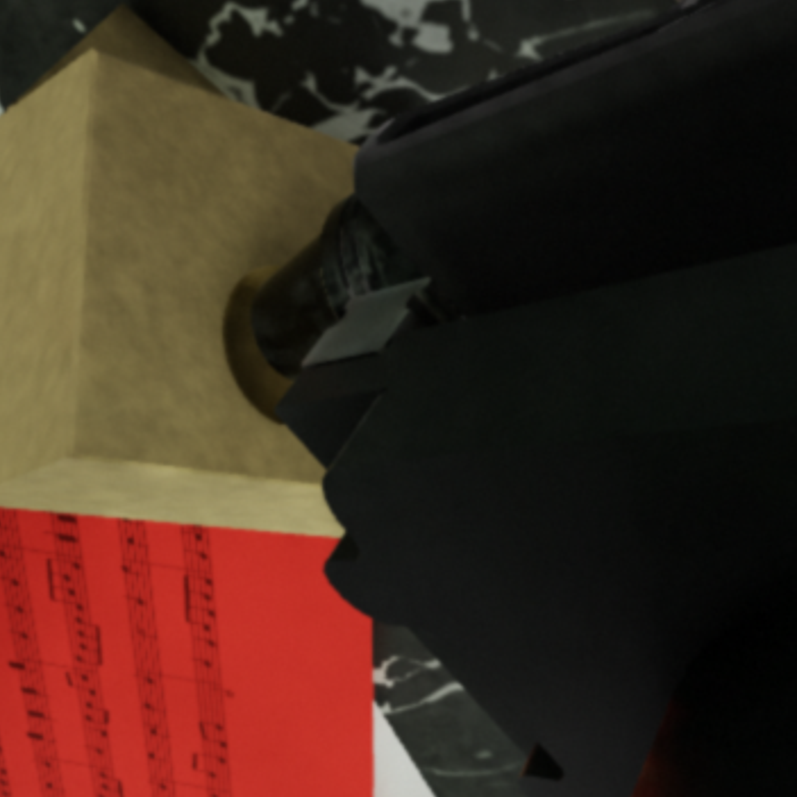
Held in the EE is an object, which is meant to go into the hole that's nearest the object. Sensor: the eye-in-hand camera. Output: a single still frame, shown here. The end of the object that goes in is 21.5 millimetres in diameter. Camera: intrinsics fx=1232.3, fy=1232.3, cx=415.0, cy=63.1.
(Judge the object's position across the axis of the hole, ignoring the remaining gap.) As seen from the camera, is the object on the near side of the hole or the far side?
near

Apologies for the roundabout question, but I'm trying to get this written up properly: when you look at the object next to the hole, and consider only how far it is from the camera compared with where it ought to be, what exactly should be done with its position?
Move it farther from the camera

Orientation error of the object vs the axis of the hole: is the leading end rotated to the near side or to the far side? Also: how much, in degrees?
3.9° to the near side

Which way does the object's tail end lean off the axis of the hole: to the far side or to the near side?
far side

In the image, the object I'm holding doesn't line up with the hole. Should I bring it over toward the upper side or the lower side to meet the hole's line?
lower

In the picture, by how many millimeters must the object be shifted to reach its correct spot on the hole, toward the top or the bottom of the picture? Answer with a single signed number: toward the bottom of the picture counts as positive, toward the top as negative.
+2.1 mm

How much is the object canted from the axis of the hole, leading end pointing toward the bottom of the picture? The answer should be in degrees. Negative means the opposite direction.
2.1
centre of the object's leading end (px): (285, 331)
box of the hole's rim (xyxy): [222, 265, 348, 427]
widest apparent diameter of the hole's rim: 166 px
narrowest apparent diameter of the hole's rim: 120 px
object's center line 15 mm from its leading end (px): (349, 300)
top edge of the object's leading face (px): (264, 281)
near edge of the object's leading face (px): (250, 346)
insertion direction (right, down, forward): [-0.71, 0.40, 0.58]
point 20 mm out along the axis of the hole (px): (370, 309)
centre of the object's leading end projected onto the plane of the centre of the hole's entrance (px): (279, 334)
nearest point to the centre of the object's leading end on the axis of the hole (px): (294, 341)
